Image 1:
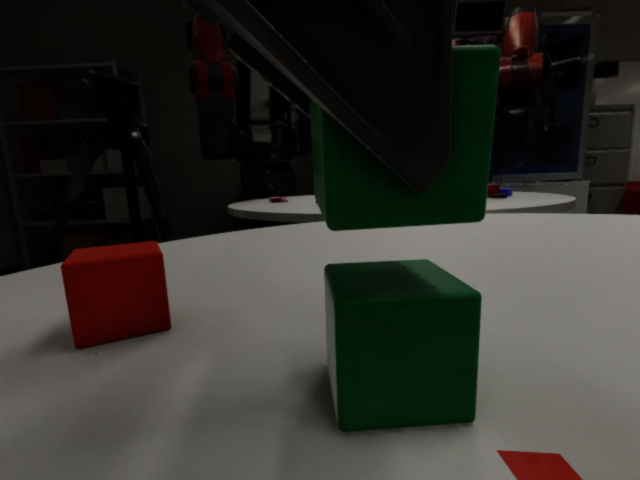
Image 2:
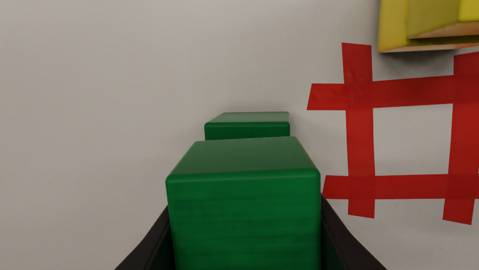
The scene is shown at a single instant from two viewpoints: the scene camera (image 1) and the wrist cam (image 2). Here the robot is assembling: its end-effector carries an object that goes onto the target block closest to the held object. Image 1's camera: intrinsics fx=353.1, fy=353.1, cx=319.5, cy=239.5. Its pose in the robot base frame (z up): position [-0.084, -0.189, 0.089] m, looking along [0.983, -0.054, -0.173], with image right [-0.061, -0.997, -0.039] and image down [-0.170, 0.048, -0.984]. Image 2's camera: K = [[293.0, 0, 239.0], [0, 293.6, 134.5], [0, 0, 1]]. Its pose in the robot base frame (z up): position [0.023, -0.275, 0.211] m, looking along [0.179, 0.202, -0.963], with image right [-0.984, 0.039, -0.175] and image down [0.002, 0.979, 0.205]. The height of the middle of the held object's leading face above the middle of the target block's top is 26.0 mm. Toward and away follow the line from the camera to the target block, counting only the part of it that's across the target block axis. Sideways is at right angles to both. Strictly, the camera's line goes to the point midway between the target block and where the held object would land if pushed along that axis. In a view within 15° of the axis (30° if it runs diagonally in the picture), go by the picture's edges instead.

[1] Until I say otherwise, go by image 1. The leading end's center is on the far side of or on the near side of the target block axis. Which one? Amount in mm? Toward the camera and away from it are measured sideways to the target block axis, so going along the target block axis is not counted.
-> near side, 5.0 mm

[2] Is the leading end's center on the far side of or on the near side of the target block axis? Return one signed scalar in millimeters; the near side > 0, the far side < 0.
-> 5.0

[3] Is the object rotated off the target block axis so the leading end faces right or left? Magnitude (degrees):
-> left, 1°

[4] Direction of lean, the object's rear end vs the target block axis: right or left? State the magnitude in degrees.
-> right, 1°

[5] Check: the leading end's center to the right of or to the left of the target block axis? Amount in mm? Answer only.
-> left, 1.4 mm

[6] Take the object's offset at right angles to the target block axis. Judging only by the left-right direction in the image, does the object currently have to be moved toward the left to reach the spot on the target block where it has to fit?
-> No

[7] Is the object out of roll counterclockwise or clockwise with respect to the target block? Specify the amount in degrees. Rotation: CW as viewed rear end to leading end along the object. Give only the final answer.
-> counterclockwise, 1°

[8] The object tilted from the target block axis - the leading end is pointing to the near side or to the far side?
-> far side

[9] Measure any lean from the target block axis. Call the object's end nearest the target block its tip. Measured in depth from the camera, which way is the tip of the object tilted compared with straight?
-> Away from the camera
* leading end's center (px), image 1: (386,210)
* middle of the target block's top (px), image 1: (390,274)
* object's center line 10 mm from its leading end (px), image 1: (387,183)
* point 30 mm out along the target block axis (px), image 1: (390,198)
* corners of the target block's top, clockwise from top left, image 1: (324,263), (428,257), (482,290), (335,298)
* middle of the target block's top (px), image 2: (246,165)
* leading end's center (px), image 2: (247,186)
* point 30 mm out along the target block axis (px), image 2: (237,184)
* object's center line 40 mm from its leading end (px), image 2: (246,229)
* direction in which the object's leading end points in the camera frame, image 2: [0.04, -0.21, 0.98]
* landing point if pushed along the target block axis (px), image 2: (254,169)
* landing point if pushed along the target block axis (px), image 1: (386,278)
